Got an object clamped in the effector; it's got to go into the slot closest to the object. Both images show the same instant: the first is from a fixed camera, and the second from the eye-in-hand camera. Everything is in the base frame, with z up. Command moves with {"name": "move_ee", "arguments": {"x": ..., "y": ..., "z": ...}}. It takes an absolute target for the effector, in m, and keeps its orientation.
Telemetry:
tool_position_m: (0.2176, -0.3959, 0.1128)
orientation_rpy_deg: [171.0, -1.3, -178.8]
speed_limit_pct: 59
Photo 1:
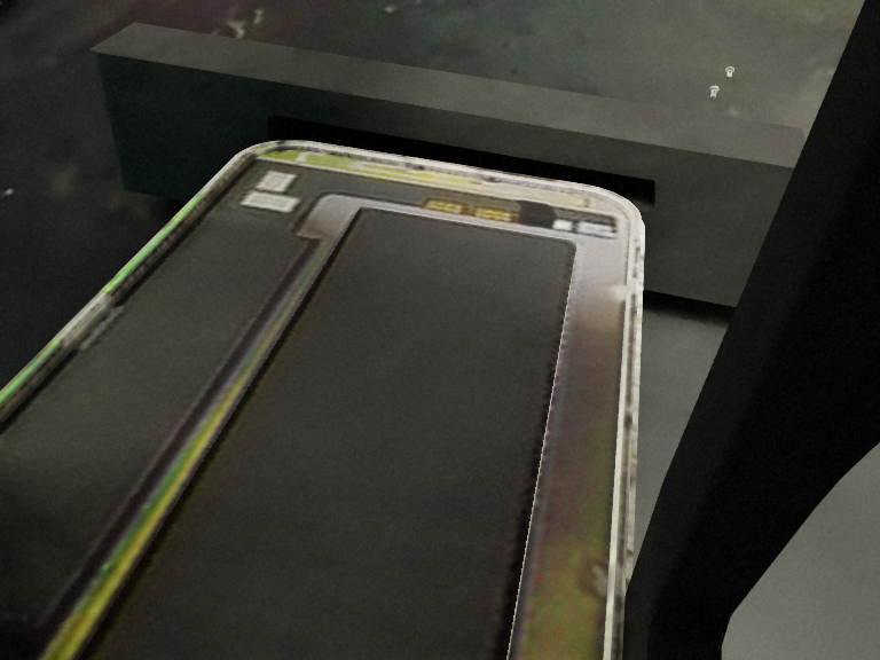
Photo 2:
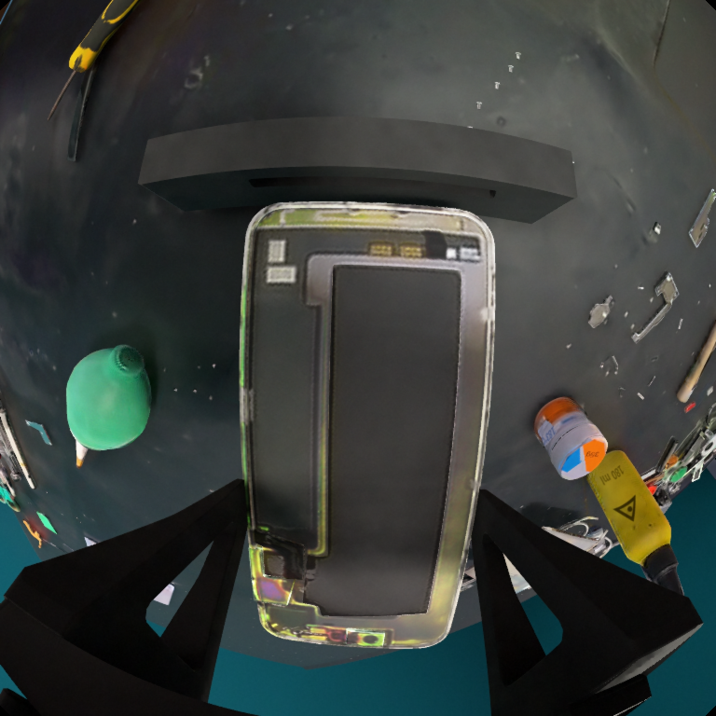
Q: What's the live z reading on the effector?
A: 0.1128 m
